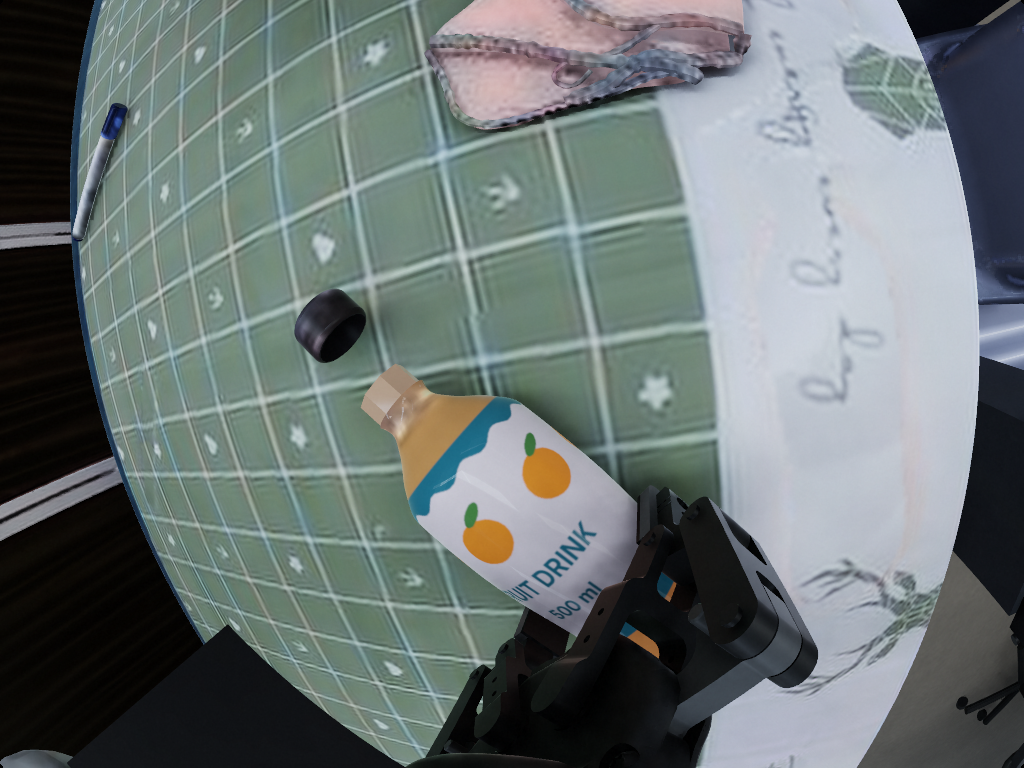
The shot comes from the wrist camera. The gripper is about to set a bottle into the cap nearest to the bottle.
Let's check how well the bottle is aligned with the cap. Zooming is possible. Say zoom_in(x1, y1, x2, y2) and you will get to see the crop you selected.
zoom_in(190, 240, 520, 570)
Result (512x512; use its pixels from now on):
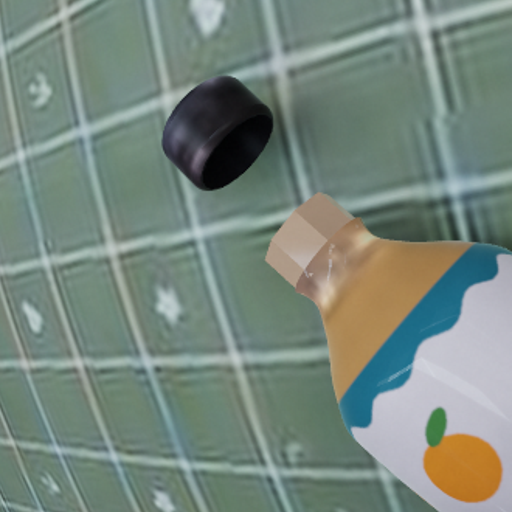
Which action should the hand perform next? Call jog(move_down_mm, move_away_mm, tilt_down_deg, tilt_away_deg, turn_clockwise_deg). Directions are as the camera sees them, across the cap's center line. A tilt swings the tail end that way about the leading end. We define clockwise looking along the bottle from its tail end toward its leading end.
jog(-3.7, -0.1, 1, -1, 0)
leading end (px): (296, 226)
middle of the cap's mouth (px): (238, 152)
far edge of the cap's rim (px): (250, 164)
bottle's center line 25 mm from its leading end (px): (366, 288)
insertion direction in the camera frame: [-0.76, -0.65, 0.06]
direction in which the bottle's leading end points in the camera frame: [-0.77, -0.64, 0.05]
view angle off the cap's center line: 66.0°
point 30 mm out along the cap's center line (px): (313, 222)
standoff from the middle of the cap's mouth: 27 mm
